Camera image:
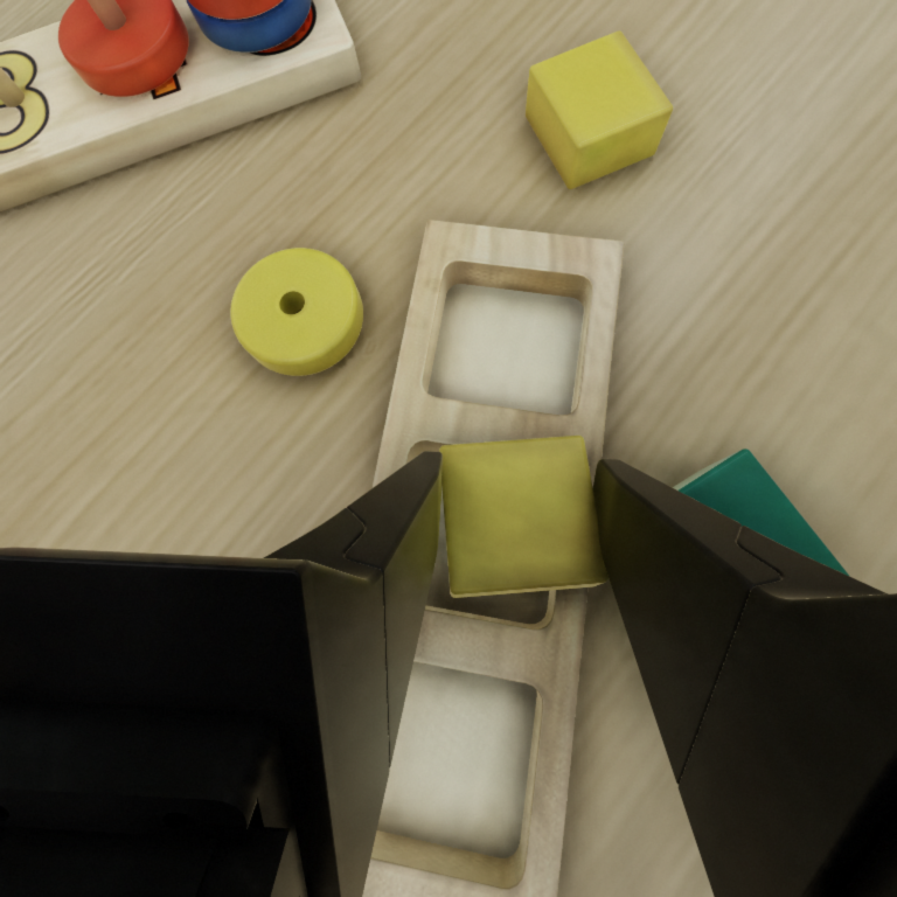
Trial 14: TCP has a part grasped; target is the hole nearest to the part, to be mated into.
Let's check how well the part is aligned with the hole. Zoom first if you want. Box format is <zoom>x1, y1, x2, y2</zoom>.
<zoom>300, 320, 770, 790</zoom>
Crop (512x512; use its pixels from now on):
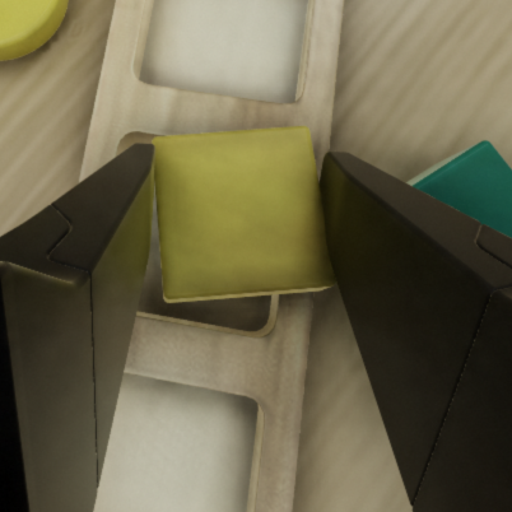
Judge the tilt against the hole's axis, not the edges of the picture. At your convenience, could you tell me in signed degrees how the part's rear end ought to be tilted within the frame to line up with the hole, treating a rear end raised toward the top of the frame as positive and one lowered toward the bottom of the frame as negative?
-6°
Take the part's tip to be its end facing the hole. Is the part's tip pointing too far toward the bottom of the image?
Yes
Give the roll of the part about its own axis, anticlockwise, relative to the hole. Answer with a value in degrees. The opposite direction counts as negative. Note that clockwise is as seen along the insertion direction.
14
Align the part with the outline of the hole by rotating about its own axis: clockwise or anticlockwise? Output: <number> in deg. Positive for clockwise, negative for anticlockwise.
14
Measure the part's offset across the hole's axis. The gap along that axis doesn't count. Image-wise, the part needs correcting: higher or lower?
Lower
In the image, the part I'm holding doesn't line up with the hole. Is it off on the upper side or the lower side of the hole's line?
upper
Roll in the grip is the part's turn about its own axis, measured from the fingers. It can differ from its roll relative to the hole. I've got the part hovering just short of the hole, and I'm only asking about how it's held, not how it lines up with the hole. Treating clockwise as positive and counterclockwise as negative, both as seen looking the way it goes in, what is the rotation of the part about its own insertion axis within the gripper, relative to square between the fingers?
-7°
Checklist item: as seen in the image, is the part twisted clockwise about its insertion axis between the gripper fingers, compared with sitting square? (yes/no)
No
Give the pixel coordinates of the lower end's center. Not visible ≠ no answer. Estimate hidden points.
[234, 218]
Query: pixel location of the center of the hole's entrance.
[193, 229]
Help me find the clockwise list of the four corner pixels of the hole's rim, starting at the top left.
[120, 128], [296, 155], [274, 341], [85, 306]
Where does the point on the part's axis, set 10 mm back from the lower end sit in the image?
[240, 207]
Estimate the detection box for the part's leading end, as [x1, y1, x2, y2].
[152, 141, 323, 303]
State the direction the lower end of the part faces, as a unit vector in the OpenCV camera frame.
[0.00, 0.34, 0.94]
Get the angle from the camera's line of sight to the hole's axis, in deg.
5
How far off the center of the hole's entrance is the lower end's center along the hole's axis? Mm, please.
Can't tell exactly when looking along the axis: about 0 to 9 mm. A look from the side would help.
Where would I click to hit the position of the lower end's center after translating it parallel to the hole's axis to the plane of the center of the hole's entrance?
[232, 221]
